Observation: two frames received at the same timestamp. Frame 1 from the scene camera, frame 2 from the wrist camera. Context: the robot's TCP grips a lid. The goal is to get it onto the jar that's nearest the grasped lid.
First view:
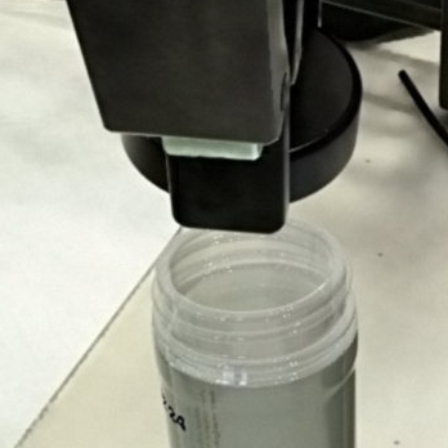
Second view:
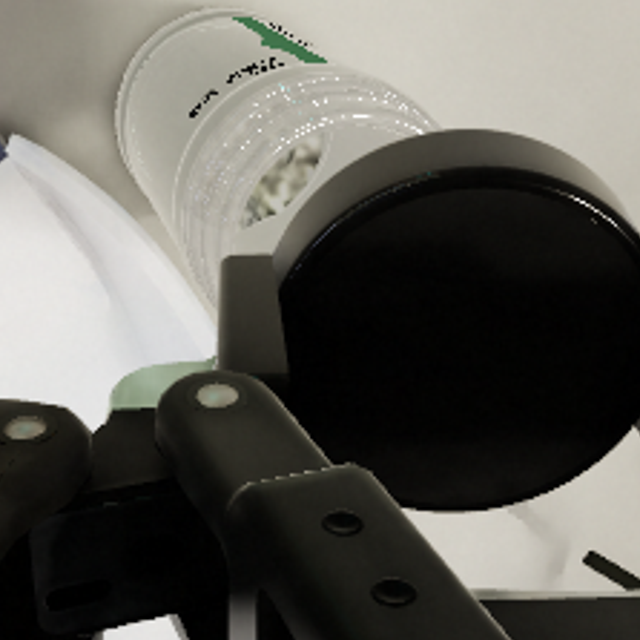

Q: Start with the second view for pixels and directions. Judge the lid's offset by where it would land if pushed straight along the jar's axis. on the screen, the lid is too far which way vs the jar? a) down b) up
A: b
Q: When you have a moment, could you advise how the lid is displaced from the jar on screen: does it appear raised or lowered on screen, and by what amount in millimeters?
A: Raised, 1.2 mm
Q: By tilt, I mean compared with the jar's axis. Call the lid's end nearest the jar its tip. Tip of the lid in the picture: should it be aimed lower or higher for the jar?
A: lower
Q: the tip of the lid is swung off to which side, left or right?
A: right
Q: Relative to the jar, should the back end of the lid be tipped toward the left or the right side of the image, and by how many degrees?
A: Toward the right side, 13 degrees
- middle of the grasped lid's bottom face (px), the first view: (238, 126)
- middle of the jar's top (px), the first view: (249, 260)
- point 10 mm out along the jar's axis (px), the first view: (246, 222)
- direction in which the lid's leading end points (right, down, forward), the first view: [-0.02, 0.64, 0.77]
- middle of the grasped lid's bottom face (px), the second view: (451, 306)
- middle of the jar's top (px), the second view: (352, 245)
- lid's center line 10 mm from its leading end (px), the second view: (462, 345)
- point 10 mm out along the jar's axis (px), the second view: (373, 265)
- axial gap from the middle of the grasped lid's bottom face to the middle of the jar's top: 31.7 mm
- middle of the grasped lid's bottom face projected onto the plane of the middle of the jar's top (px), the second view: (374, 236)
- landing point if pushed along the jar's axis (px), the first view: (247, 251)
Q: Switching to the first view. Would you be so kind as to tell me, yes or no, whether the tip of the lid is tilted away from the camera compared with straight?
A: Yes
